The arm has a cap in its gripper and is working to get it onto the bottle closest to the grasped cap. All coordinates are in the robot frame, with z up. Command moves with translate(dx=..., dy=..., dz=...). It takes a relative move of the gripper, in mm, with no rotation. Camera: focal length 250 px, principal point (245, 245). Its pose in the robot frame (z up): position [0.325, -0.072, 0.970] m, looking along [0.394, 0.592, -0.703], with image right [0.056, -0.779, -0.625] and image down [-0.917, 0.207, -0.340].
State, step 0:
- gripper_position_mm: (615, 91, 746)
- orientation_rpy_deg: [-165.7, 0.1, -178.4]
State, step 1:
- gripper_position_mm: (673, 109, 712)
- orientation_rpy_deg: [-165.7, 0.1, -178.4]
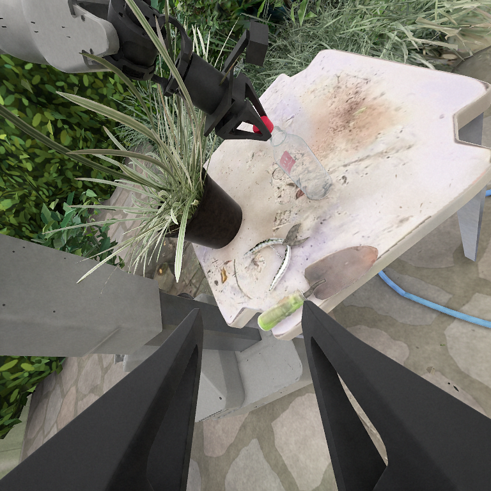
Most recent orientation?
[-165.7, 0.1, -178.4]
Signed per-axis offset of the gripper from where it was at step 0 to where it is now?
(58, 18, -34)
